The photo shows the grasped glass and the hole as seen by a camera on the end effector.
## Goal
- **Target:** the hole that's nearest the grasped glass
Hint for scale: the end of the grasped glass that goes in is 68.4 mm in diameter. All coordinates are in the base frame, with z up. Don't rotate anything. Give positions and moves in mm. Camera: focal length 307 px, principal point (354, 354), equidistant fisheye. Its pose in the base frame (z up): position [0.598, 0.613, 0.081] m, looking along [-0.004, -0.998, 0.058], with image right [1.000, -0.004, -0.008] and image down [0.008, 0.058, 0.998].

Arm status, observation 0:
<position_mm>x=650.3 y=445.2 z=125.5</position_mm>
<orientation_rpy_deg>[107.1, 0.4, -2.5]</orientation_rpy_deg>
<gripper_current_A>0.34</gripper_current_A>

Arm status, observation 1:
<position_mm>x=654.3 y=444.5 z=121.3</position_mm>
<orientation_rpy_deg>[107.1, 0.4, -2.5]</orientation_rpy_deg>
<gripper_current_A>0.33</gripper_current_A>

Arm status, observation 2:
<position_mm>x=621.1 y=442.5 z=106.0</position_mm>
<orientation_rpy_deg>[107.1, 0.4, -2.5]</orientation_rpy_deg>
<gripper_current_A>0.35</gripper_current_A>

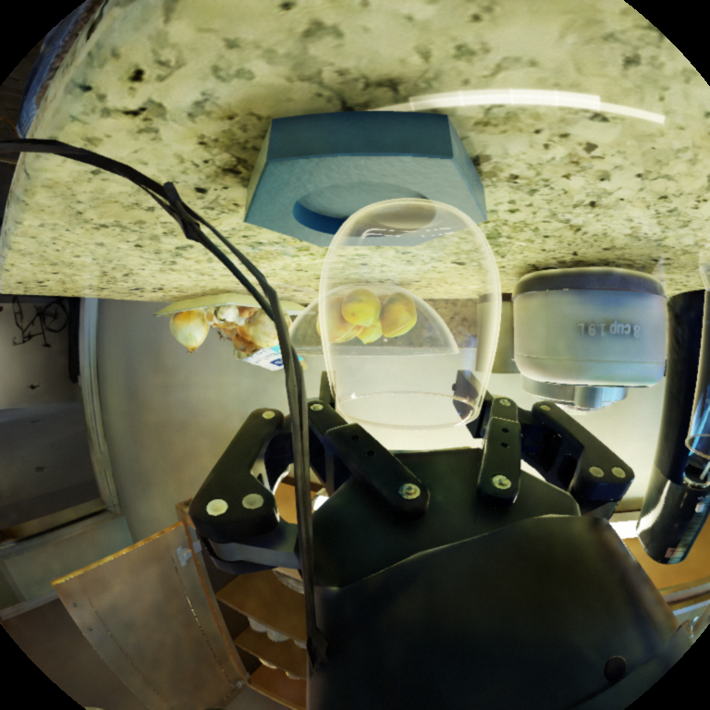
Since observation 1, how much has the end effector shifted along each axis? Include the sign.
x=-33.2 y=-2.0 z=-15.3
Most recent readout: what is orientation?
[107.1, 0.4, -2.5]
